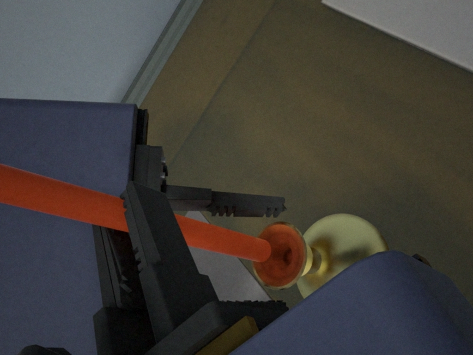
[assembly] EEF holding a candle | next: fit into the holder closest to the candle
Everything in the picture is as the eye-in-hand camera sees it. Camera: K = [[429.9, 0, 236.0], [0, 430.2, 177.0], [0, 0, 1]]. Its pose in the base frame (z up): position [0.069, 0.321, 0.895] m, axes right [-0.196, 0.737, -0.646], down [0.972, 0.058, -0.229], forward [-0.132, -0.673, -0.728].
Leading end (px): (262, 251)
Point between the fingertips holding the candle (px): (128, 208)
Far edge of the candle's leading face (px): (253, 249)
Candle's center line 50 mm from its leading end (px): (197, 234)
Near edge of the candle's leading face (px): (272, 252)
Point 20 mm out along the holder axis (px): (253, 250)
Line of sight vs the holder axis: 35.6°
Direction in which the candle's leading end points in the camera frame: [0.61, 0.27, 0.74]
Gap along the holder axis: 6.2 mm
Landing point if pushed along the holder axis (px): (269, 252)
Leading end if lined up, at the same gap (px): (270, 253)

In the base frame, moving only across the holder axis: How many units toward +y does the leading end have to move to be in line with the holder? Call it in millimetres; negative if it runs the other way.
4.9

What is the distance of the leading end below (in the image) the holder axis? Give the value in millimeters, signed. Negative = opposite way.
-0.7

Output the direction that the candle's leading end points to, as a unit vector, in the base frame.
[0.05, -0.04, -1.00]

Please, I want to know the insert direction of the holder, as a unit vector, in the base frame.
[0.00, 0.00, -1.00]

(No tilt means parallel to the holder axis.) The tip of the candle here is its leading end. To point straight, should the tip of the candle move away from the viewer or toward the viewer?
toward

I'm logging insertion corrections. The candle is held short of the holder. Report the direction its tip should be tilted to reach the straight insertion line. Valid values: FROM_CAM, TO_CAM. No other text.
TO_CAM

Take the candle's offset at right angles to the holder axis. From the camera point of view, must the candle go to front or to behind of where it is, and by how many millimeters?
To front, 4.8 mm

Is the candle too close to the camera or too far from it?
Too far

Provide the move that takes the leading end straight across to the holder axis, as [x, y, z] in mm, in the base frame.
[0.5, 4.9, 0.0]

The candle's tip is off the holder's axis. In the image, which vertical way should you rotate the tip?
Up

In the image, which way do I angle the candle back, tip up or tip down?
Tip up
